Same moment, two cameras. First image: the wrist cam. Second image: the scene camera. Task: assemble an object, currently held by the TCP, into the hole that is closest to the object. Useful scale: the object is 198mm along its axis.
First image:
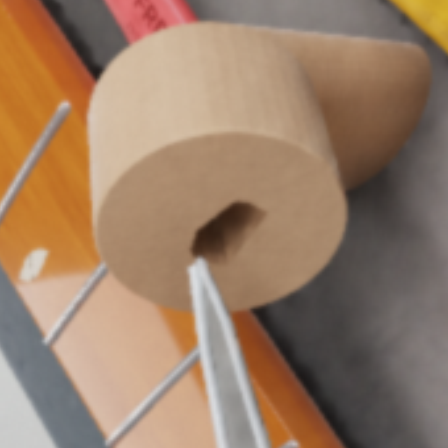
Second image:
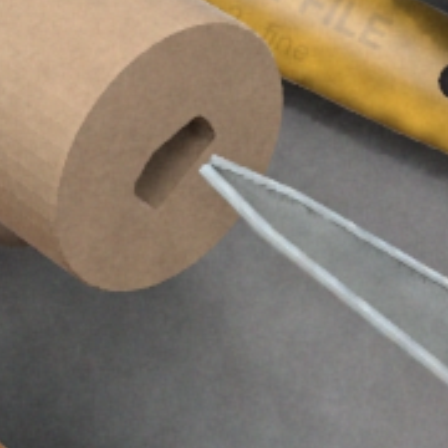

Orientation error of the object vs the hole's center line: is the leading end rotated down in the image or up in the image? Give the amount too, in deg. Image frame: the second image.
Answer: up, 1.0 degrees
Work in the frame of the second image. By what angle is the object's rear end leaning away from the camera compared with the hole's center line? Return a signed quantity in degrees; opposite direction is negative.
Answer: 4.9
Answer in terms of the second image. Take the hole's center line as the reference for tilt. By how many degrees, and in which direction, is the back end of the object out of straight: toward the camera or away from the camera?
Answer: 4.9°, away from the camera
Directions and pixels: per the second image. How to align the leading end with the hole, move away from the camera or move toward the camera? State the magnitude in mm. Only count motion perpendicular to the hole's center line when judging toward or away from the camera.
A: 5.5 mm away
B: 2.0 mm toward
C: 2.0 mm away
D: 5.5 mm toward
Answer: A
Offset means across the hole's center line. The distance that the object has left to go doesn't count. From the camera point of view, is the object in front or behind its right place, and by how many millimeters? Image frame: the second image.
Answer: In front, 5.5 mm
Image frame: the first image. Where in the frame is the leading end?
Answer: [197, 264]
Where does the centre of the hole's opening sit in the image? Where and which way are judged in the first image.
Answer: [224, 233]
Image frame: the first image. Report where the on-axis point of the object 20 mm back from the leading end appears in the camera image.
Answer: [228, 398]
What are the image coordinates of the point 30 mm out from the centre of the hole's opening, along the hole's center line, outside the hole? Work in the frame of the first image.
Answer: [255, 418]
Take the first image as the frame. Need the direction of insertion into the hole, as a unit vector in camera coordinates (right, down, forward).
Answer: [-0.18, -0.80, 0.57]
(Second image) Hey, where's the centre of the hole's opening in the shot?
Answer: [172, 160]
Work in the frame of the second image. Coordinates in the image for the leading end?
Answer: [207, 164]
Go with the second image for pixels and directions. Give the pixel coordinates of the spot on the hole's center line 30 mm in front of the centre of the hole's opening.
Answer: [360, 284]
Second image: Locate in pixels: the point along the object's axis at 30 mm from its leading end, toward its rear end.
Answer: [413, 305]
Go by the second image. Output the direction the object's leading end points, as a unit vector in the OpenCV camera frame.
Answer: [-0.61, -0.52, 0.59]
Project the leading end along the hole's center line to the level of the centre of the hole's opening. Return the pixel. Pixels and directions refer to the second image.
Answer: [155, 130]
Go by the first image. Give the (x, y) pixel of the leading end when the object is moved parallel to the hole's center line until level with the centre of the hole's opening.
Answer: [190, 215]
